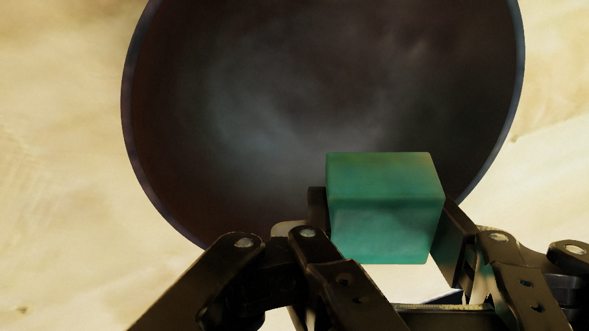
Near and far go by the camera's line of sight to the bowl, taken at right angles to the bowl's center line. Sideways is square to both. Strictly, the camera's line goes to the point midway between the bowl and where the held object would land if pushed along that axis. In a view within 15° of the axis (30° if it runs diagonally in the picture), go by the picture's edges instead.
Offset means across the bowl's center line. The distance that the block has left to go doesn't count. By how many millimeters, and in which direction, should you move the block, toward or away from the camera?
20.4 mm toward the camera

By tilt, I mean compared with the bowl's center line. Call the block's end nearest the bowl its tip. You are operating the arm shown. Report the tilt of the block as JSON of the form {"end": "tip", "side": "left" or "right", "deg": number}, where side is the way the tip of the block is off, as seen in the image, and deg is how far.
{"end": "tip", "side": "right", "deg": 13}

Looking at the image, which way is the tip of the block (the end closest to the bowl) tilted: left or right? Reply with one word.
right

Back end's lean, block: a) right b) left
b

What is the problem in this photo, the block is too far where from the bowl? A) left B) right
B

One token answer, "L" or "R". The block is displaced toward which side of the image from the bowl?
R

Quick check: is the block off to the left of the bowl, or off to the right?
It's off to the right.

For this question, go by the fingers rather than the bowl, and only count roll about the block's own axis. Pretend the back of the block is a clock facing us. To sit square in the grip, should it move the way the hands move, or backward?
It should move the way the hands move, 2°.

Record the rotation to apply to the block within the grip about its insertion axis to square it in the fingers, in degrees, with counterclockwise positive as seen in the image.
-2°

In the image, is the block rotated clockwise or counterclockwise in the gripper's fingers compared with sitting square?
counterclockwise
